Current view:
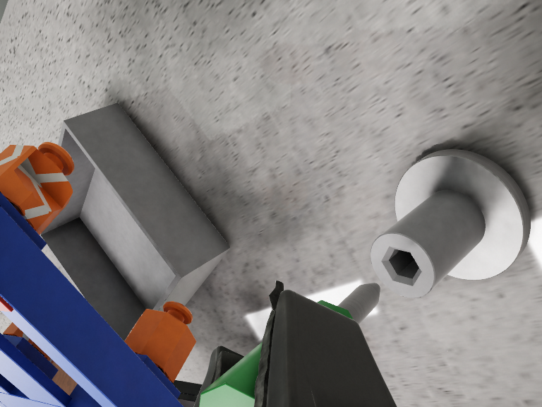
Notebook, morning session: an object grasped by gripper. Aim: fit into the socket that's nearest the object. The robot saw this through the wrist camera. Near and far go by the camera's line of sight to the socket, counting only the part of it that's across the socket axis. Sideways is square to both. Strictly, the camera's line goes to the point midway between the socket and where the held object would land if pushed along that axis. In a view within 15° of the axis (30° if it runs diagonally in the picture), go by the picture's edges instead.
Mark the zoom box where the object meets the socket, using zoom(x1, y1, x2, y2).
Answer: zoom(270, 190, 460, 380)
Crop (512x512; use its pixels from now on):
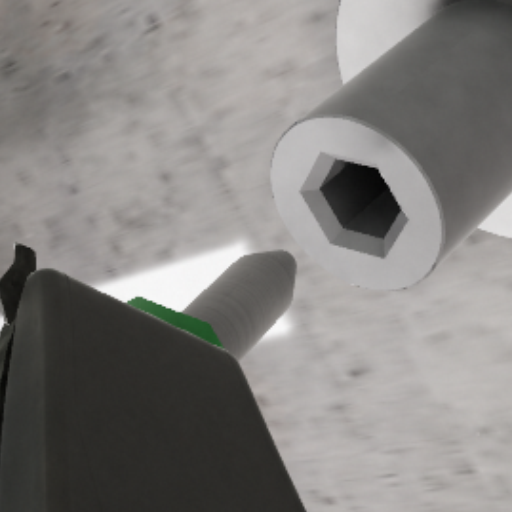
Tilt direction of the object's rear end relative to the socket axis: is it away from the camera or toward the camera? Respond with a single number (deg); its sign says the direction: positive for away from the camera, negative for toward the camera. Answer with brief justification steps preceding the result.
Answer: Leading end at (283, 263)
20 mm back along its center line: (210, 336)
If it were straight, that would be at (167, 364)
The difference has a component of 42.1 px toward the camera
At about 6.58 px/mm, that's 42.1 / 6.58 = 6.4 mm
Its rear end leans asin(6.4 / 20) = 19° that way, so its leading end points away from the camera
Answer: -19
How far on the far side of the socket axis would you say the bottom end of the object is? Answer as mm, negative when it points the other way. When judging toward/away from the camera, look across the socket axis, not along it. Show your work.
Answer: Leading end at (283, 263), socket at (353, 205)
Gap along the axis ≈ 15.5 mm
Pushed straight in, it lands at (360, 195)
Its miss has a component of 12.7 px toward the camera
Scale that way ≈ 6.59 px/mm
Offset = 12.7 / 6.59 = 1.9 mm
Answer: -1.9
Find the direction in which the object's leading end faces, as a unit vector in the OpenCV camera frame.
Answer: [0.49, -0.22, 0.84]
